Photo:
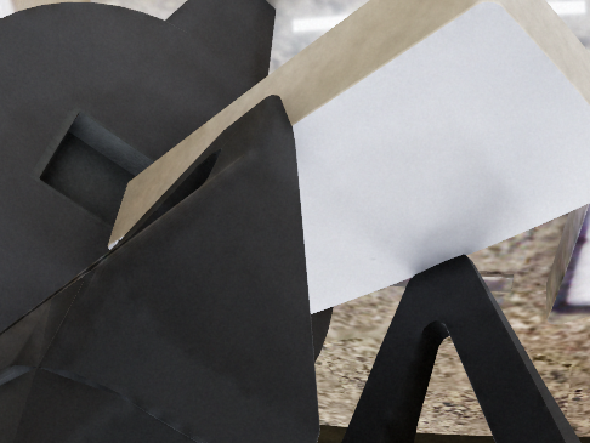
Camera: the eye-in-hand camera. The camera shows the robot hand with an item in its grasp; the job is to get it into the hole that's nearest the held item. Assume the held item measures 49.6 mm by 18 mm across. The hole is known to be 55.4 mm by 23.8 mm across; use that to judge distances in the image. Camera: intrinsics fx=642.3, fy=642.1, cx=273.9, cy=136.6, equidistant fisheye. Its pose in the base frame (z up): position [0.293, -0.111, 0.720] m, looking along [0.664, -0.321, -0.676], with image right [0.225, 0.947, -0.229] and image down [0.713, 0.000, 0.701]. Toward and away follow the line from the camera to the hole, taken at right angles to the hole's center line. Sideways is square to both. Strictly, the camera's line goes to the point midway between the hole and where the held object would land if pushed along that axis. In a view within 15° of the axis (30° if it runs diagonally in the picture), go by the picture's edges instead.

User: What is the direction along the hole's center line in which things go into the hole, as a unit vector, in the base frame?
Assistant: [0.63, -0.78, 0.00]

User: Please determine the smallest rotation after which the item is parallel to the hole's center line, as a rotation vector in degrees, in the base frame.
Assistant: [1, 1, 4]

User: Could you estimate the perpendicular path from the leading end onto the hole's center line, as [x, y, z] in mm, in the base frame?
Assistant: [-12.4, -10.0, -10.8]

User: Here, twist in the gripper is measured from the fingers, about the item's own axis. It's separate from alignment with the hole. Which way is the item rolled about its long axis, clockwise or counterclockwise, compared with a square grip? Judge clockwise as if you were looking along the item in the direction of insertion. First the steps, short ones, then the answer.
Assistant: Across its leading end, its midline runs from [114, 216] to [272, 298]
Square in the fingers, that would run from [121, 201] to [268, 313]
So it's rolled about 11° counterclockwise
Answer: counterclockwise

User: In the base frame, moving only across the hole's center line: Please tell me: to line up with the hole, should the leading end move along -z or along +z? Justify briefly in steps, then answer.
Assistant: Move down in the image ≈ -19.1 mm, along [0.69, 0.56, 0.46]
Move farther from the camera ≈ 2.3 mm, along [0.35, 0.29, -0.89]
z: -19.1 × 0.46 + 2.3 × -0.89 = -10.8 mm
Answer: -z

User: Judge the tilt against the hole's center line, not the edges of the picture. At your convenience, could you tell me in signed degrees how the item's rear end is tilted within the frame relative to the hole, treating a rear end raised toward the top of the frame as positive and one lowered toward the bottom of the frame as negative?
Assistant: -3°

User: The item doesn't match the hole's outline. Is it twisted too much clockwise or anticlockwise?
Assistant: anticlockwise

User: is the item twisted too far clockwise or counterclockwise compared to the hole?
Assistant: counterclockwise

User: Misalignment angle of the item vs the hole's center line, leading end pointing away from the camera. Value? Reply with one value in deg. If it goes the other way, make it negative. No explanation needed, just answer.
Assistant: -3

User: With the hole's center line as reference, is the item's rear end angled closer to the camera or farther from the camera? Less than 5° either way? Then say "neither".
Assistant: neither
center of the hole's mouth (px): [149, 202]
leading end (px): [198, 260]
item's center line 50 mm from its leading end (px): [343, 185]
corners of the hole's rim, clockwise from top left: [79, 111], [245, 222], [222, 293], [38, 178]
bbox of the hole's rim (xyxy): [38, 111, 245, 293]
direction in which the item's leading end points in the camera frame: [-0.65, 0.42, 0.63]
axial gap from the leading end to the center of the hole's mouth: 5.8 mm
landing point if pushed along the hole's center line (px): [186, 267]
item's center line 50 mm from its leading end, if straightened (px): [330, 180]
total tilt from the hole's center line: 4°
